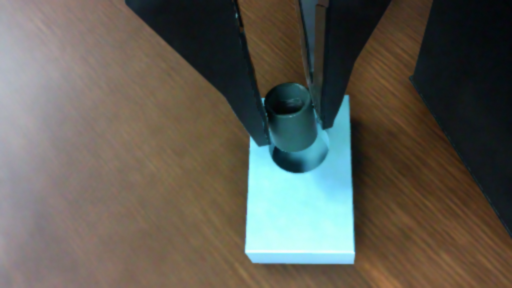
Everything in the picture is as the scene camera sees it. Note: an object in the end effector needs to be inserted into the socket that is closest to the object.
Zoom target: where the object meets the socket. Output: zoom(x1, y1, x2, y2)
zoom(220, 60, 360, 200)
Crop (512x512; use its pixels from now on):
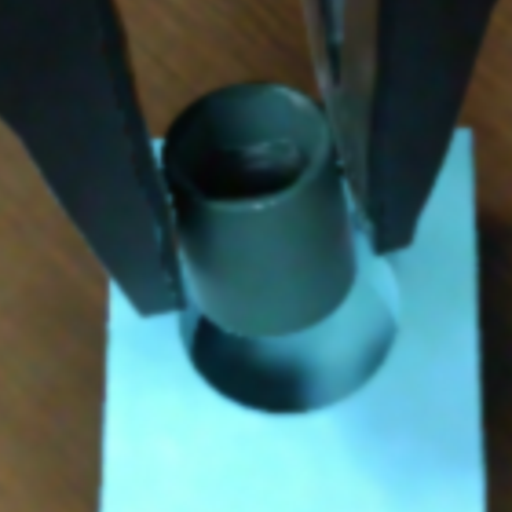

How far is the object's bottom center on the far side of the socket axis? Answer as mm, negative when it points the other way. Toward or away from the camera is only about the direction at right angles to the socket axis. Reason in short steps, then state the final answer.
Bottom at [273, 274], socket at [287, 309]
Gap along the axis ≈ 3.3 mm
Pushed straight in, it lands at [276, 288]
Its miss has a component of 22.6 px to the far side
Scale that way ≈ 9.42 px/mm
Offset = 22.6 / 9.42 = 2.4 mm
Answer: 2.4

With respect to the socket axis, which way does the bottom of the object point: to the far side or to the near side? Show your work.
If it were straight, the object would be seen about 25° from end-on
It's seen about 40° from end-on
Its rear end leans 40 - 25 = 15° to the far side, so its bottom points to the near side
Answer: near side

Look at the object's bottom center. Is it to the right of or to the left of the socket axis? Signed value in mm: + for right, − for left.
-0.7

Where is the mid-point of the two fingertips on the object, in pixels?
[263, 226]

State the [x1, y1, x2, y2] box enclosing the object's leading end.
[191, 211, 357, 341]

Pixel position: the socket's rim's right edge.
[398, 290]

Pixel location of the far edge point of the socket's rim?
[270, 211]

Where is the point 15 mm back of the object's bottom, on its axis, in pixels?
[252, 169]

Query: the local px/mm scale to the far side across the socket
9.5

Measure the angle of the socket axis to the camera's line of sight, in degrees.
24°

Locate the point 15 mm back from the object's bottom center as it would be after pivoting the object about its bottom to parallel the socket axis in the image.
[261, 205]

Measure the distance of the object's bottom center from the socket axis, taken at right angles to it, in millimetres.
2.5 mm
